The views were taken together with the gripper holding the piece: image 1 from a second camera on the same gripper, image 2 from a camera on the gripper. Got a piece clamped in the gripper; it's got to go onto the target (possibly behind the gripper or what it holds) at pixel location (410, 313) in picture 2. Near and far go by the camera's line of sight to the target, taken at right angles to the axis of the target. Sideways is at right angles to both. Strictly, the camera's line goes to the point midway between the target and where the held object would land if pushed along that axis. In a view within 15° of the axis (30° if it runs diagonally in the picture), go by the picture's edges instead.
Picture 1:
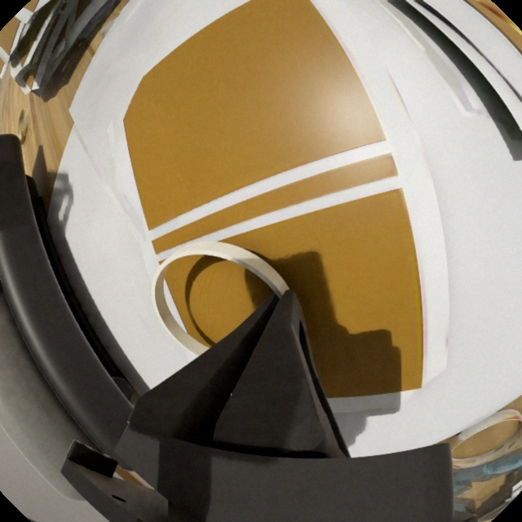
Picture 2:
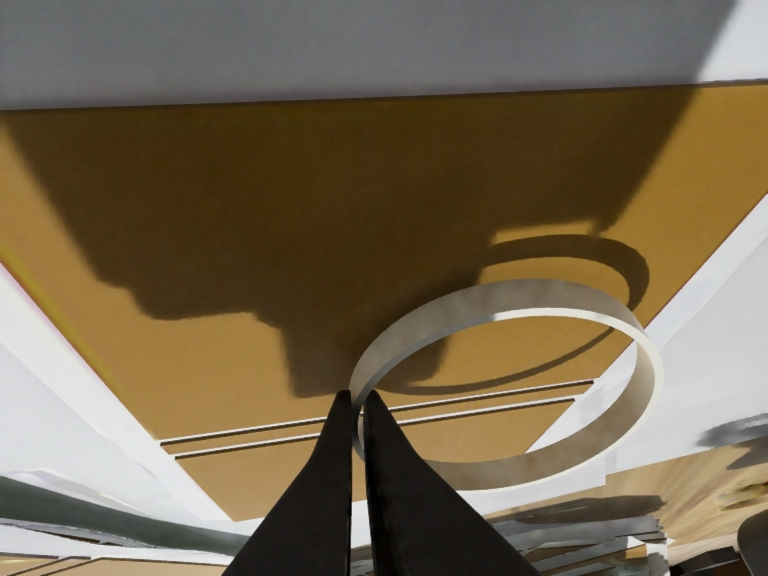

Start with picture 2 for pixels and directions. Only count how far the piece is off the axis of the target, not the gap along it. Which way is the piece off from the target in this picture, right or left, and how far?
Right, 15.7 mm

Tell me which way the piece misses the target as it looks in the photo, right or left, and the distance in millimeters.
Right, 15.7 millimeters

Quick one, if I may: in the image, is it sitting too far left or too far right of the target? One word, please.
right

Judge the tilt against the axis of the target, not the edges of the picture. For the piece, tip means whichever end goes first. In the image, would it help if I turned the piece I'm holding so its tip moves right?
No

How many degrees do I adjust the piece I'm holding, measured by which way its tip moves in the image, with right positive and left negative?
-2°

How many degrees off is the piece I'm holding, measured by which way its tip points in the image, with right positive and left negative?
2°

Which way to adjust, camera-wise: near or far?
Near.

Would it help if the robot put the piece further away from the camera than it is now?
No

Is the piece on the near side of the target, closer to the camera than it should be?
No

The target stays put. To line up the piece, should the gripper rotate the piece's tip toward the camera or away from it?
Rotate the tip 13° toward the camera.

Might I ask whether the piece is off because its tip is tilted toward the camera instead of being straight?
No
